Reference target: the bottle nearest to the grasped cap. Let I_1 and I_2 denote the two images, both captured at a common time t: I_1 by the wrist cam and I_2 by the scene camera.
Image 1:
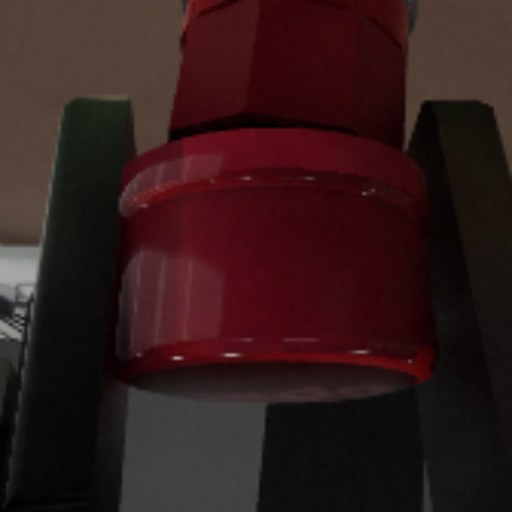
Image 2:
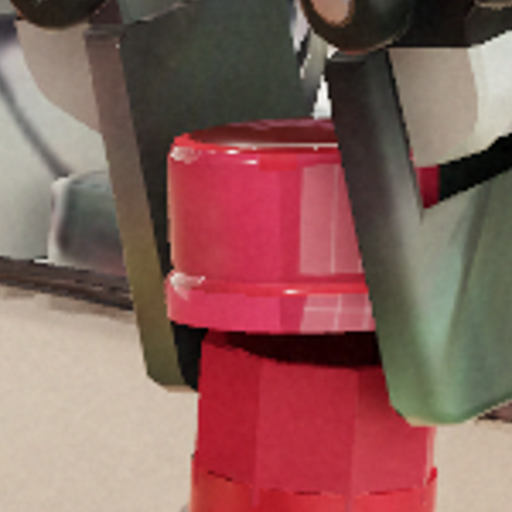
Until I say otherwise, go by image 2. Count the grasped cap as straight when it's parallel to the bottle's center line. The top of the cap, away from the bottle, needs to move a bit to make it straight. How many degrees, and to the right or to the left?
5° to the right
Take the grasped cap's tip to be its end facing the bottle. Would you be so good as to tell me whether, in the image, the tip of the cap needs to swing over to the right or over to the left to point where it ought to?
It needs to swing 5° over to the left.
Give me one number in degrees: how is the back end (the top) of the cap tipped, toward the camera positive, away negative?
-5°
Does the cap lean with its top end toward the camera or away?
away
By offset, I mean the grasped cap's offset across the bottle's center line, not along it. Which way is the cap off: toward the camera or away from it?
Toward the camera, 1 mm.
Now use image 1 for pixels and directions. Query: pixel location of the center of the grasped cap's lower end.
[270, 192]
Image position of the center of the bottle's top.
[279, 167]
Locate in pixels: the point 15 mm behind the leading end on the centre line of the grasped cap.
[272, 356]
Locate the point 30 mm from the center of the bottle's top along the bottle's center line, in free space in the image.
[241, 508]
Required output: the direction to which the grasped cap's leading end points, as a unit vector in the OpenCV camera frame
[0.00, -0.88, 0.47]
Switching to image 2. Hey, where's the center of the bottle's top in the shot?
[322, 341]
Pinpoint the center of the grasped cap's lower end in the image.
[318, 311]
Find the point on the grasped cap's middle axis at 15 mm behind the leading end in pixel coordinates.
[314, 157]
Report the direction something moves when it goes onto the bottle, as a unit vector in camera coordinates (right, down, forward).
[-0.05, 0.97, 0.22]
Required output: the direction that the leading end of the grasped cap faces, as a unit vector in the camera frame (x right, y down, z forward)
[0.03, 0.99, 0.13]
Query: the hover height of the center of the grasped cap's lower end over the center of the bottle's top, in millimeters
3 mm
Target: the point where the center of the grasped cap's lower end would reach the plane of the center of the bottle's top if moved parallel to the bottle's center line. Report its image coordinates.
[316, 344]
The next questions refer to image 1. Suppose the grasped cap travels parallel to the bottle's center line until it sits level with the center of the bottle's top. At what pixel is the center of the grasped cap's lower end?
[274, 160]
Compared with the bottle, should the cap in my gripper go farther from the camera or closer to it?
It should go farther from the camera.
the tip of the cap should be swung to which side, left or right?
right
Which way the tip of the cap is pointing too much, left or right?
It points too much to the left.
